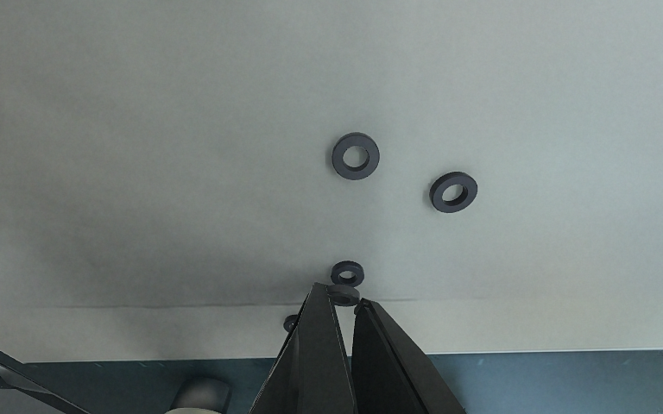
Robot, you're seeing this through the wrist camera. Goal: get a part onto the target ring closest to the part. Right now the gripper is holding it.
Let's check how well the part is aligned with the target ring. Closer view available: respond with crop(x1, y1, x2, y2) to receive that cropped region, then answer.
crop(290, 240, 390, 340)
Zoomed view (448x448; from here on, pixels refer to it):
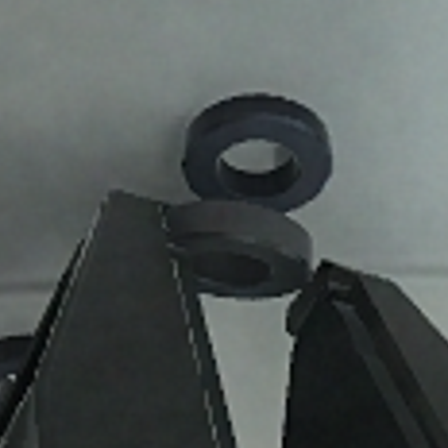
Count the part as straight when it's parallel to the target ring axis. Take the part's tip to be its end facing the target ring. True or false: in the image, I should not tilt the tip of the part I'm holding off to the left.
False
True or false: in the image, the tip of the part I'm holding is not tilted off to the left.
True
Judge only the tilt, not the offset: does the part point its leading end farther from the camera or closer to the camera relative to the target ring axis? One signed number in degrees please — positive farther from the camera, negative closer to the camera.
-15
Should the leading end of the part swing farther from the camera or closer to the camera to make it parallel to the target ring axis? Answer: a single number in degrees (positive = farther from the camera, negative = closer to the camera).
15
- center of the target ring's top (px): (257, 170)
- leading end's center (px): (232, 233)
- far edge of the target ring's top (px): (259, 220)
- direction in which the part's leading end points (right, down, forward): [0.12, -0.73, 0.67]
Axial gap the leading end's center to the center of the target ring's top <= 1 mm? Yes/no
no
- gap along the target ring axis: 5 mm
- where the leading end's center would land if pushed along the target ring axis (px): (231, 170)
